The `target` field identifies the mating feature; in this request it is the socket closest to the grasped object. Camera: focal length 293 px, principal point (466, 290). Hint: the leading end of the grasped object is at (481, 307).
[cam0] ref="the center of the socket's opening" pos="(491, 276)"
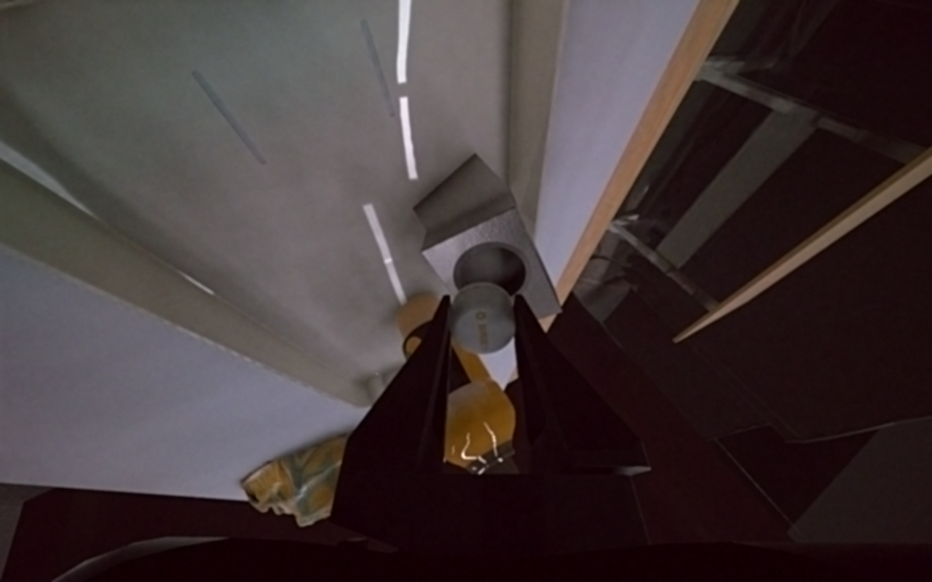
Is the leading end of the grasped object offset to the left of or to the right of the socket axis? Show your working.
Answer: Leading end at (481, 307), socket at (491, 276)
Gap along the axis ≈ 16.4 mm
Pushed straight in, it lands at (481, 288)
Its miss has a component of 11.3 px left
Scale that way ≈ 1.82 px/mm
Offset = 11.3 / 1.82 = 6.2 mm
=> Left

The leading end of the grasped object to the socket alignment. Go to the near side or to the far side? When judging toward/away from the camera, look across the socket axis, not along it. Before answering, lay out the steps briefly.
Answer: Leading end at (481, 307), socket at (491, 276)
Gap along the axis ≈ 16.4 mm
Pushed straight in, it lands at (481, 288)
Its miss has a component of 11.4 px to the far side
Scale that way ≈ 1.46 px/mm
Offset = 11.4 / 1.46 = 7.8 mm
=> Near side

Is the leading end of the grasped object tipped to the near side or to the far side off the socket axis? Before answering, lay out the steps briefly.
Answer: If it were straight, the grasped object would be seen about 42° from end-on
It's seen about 36° from end-on
Its back end leans 42 - 36 = 6° to the near side, so its leading end points to the far side
=> Far side
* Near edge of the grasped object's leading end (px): (480, 281)
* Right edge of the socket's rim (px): (526, 274)
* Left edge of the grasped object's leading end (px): (451, 309)
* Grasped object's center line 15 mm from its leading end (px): (482, 326)
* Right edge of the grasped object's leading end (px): (512, 306)
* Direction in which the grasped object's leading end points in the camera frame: [0.01, -0.54, 0.84]
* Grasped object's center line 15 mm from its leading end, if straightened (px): (482, 328)
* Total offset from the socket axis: 10.0 mm
